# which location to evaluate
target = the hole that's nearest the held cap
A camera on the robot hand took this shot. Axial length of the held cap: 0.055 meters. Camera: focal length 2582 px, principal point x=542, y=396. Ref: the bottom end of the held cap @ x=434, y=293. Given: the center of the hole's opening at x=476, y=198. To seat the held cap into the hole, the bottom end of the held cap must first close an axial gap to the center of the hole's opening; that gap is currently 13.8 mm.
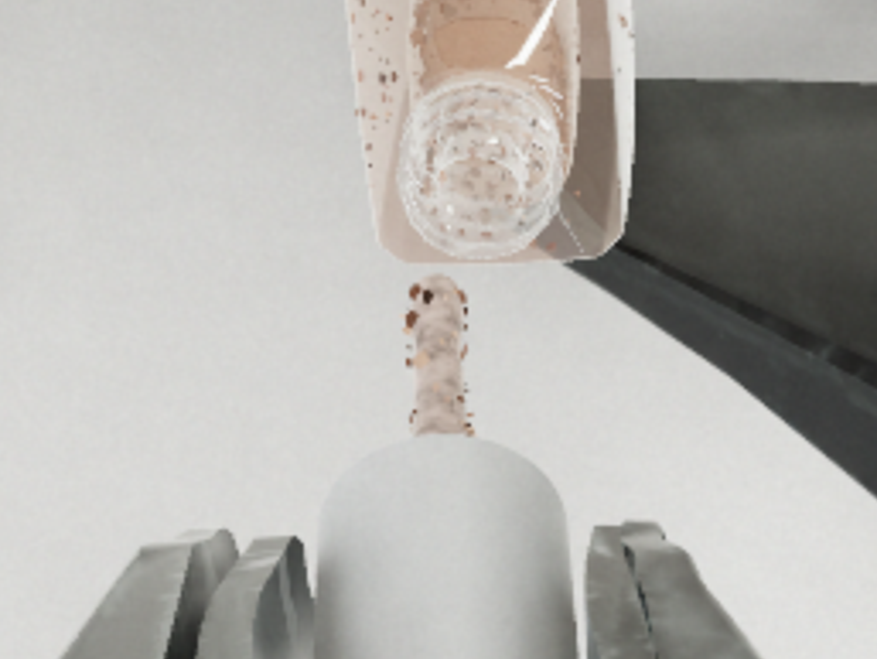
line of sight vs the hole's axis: 30°
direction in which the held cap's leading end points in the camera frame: [-0.05, -0.60, 0.80]
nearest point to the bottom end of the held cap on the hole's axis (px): x=457, y=301
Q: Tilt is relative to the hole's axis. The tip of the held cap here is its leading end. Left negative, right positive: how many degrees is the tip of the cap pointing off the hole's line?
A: -7°
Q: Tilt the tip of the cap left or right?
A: Right
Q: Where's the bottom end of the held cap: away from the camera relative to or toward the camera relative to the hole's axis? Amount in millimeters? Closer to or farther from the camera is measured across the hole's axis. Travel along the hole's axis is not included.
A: 0 mm
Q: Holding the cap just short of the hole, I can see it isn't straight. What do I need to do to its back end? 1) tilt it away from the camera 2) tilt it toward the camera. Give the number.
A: 2
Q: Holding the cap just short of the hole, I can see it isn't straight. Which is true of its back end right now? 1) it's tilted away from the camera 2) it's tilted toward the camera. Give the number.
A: 1
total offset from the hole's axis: 2 mm
